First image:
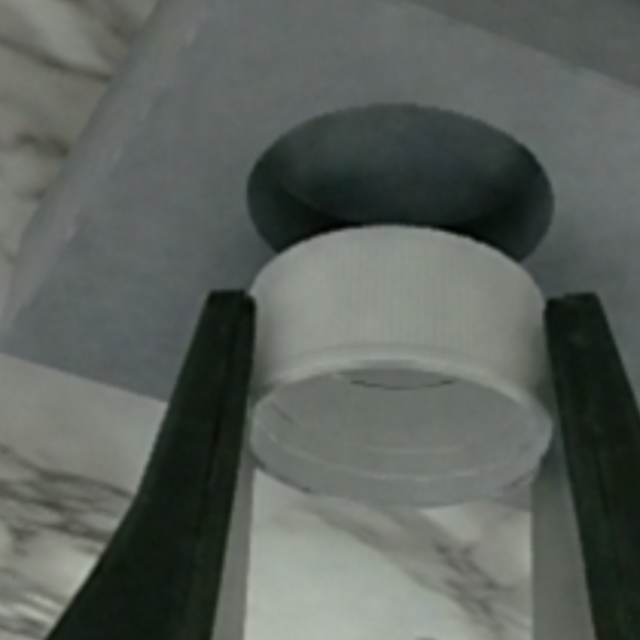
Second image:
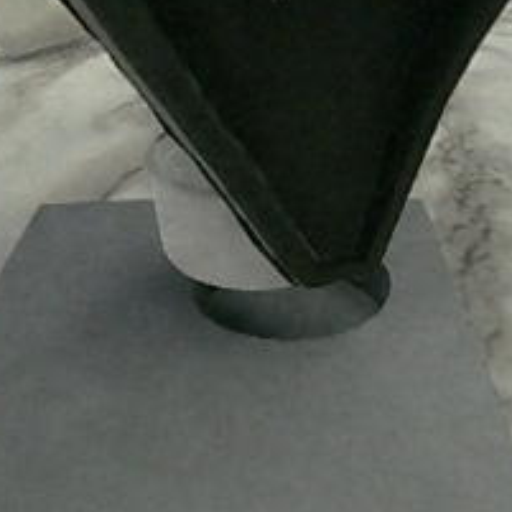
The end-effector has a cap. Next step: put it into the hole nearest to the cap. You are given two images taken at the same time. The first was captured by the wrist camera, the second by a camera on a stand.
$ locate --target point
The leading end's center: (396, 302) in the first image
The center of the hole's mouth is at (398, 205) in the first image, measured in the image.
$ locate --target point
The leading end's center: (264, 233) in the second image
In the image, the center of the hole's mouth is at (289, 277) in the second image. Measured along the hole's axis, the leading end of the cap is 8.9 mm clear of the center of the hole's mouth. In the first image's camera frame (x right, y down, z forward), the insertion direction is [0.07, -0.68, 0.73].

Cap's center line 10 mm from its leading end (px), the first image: (394, 393)
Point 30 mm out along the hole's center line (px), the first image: (392, 473)
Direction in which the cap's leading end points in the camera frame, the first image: [0.06, -0.73, 0.68]
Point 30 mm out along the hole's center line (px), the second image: (294, 92)
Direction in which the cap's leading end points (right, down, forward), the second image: [-0.03, 0.74, 0.67]
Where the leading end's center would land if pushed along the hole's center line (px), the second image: (265, 283)
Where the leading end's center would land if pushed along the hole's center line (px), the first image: (397, 230)
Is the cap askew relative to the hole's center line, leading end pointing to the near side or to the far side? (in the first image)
Near side
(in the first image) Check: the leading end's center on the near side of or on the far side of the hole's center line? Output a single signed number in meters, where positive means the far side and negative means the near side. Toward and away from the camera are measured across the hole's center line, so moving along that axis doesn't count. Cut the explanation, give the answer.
+0.0043
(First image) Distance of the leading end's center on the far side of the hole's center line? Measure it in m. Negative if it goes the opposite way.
+0.0043
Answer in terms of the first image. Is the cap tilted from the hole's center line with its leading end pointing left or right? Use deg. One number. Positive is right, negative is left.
0
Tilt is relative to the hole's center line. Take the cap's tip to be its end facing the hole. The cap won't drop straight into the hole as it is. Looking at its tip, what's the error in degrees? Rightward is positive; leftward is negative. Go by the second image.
+3°
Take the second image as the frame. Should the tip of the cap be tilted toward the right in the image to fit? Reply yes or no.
no
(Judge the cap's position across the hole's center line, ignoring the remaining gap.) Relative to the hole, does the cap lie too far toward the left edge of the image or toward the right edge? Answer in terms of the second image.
It lies too far toward the left edge.
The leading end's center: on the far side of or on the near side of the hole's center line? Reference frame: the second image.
Near side
